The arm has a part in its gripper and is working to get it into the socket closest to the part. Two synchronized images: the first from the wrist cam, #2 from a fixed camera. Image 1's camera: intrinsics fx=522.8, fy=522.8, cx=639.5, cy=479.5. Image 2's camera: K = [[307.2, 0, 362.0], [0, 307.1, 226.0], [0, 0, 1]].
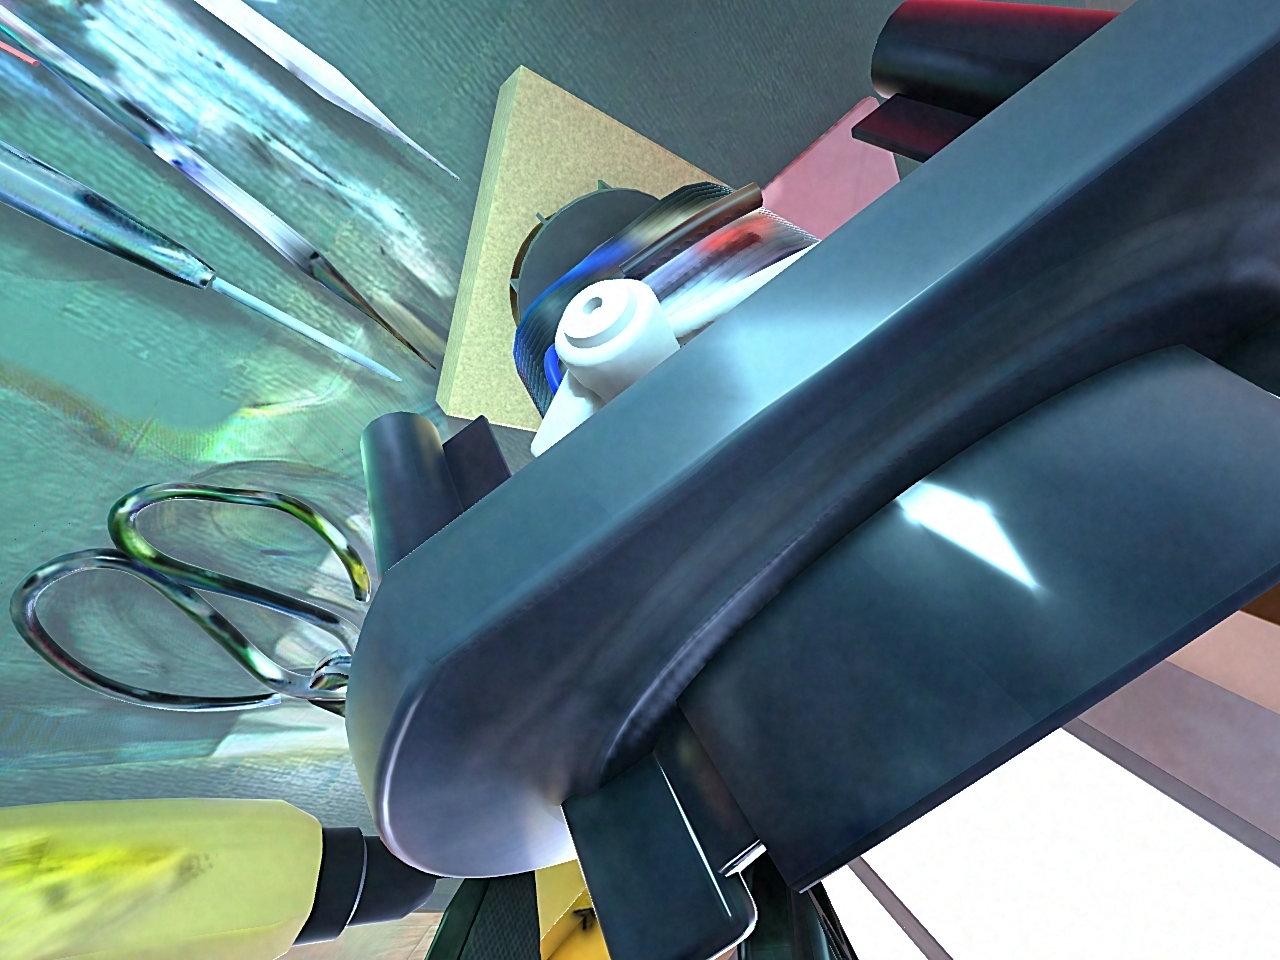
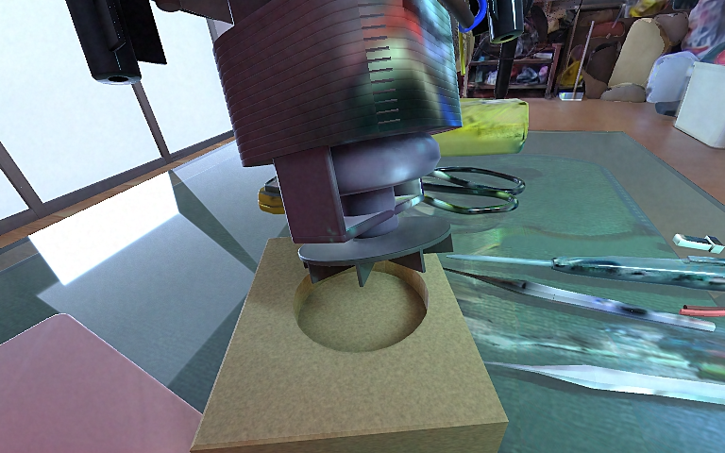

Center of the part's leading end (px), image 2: [377, 256]
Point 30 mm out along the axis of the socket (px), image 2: [355, 244]
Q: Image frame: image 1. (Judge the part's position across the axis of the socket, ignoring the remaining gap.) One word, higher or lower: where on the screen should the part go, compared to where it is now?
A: lower
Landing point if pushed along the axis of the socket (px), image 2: [379, 298]
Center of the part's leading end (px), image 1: [600, 281]
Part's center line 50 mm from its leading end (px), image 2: [355, 141]
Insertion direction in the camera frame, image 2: [0.06, 0.85, 0.53]
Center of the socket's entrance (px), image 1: [590, 297]
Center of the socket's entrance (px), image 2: [360, 293]
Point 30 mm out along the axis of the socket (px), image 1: [624, 302]
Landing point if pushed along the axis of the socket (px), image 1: [573, 280]
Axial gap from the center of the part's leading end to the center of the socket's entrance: 25.8 mm
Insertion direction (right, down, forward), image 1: [-0.48, -0.34, 0.81]
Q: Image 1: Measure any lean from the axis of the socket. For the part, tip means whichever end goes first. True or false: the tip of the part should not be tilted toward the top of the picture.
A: True
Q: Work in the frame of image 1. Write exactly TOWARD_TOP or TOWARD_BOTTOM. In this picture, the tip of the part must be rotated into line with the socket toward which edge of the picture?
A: TOWARD_BOTTOM
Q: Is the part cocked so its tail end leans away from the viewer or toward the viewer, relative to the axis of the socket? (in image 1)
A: Away
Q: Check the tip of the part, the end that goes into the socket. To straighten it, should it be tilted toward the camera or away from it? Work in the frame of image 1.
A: Away from it
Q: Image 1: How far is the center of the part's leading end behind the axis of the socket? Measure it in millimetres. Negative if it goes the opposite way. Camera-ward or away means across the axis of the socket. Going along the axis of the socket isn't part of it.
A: -7.8
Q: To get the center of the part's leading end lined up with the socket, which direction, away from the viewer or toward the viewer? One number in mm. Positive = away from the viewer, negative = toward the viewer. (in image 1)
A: 7.8
